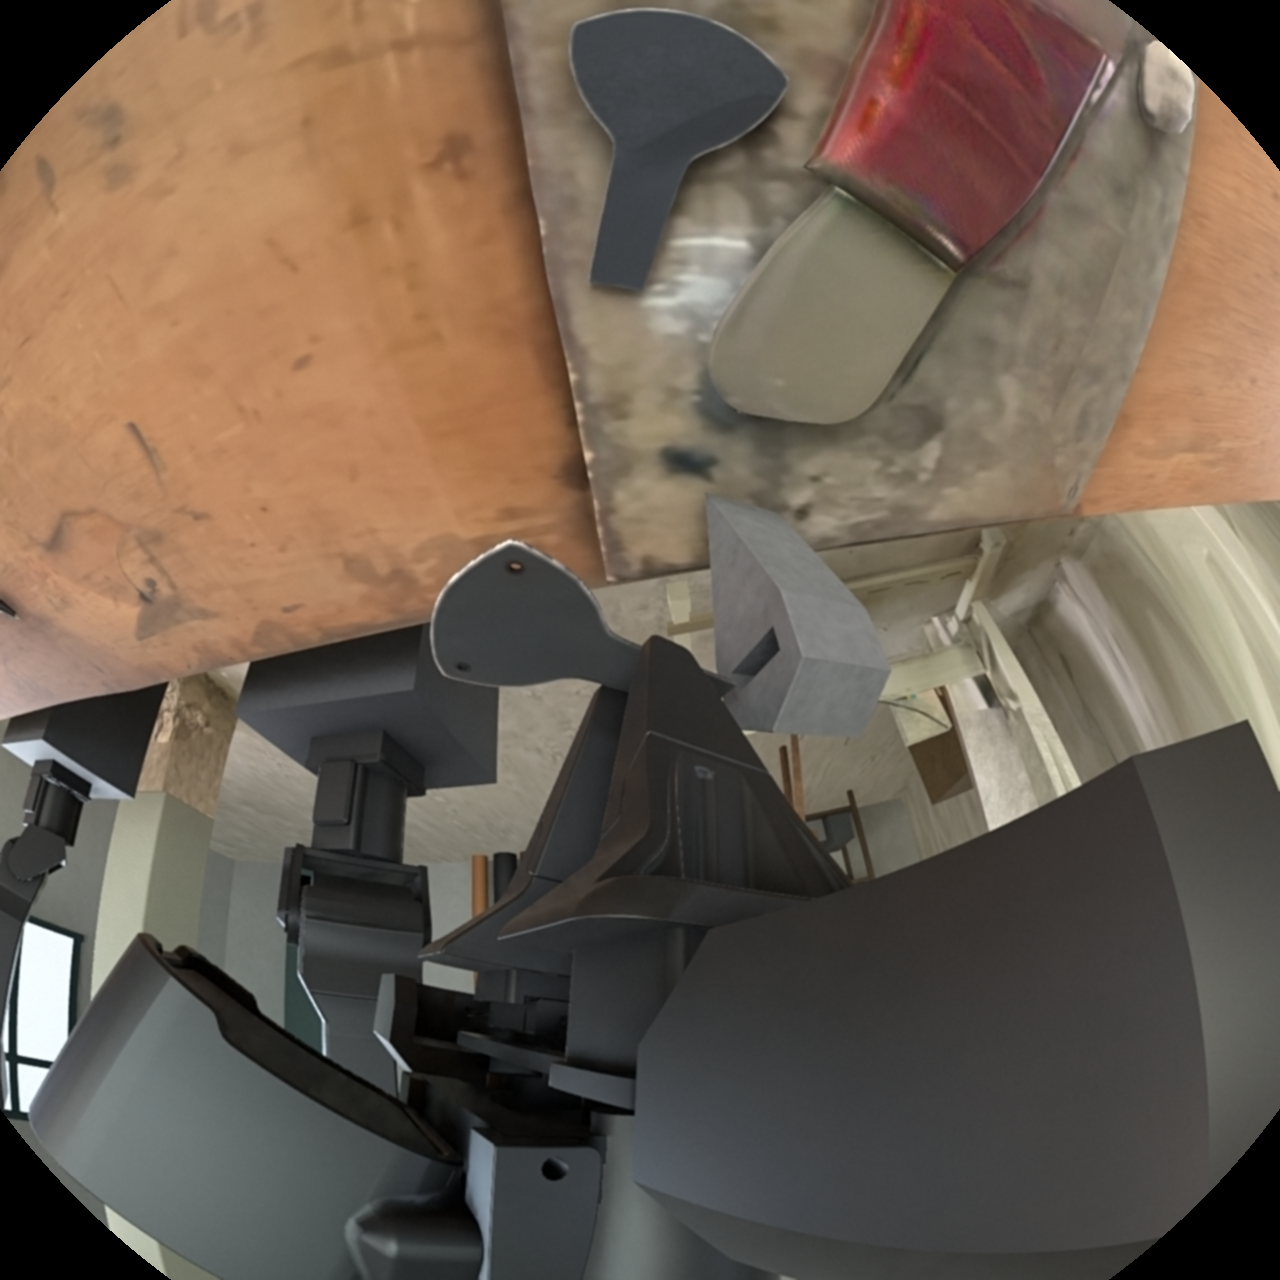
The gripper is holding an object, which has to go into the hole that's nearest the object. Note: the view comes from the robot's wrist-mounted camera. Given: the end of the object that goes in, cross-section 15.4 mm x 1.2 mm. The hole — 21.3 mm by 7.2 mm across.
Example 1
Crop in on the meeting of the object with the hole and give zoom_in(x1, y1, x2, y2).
zoom_in(450, 430, 860, 840)
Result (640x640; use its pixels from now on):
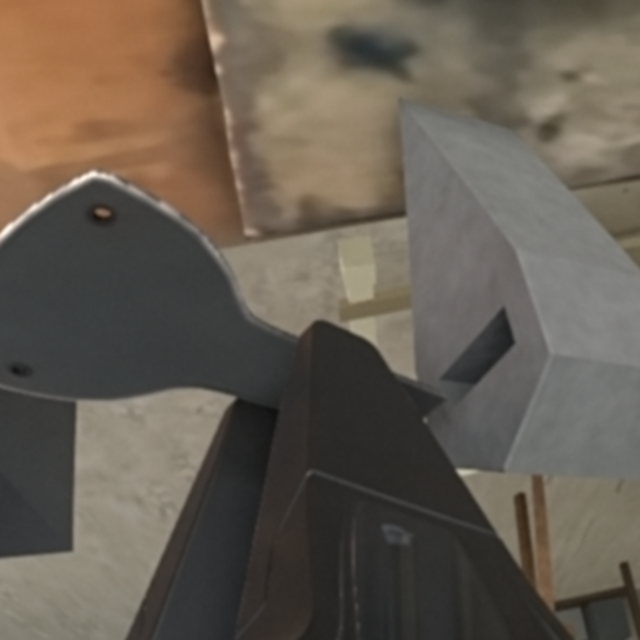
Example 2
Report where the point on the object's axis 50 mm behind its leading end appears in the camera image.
(134,326)
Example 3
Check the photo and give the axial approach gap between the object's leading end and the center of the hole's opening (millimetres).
5 mm
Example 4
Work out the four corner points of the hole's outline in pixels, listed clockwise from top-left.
(504,305), (515,343), (446,415), (438,379)
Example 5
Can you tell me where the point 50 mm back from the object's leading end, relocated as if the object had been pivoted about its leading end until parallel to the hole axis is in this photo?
(118,381)
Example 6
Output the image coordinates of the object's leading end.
(421,417)
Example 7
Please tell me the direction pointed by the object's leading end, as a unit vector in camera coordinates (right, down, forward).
[0.87, 0.30, 0.40]
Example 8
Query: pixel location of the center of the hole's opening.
(474,362)
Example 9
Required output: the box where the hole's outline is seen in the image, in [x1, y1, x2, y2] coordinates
[438, 305, 515, 415]
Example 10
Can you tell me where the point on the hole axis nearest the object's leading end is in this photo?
(448,358)
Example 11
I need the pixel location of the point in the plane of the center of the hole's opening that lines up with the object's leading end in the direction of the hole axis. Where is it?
(447,420)
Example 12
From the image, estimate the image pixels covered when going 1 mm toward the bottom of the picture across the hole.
6.2
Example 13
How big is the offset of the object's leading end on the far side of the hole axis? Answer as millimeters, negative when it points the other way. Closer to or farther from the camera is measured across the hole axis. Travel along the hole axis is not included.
6
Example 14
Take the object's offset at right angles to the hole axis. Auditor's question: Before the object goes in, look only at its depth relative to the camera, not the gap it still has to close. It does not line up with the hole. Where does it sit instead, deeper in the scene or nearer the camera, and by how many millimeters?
Deeper in the scene, 6 mm
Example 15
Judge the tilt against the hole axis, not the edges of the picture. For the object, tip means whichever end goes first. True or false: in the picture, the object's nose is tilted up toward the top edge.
False
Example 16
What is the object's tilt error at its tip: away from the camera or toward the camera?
The tip is off by 4° away from the camera.
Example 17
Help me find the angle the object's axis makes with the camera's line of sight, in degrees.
57 deg
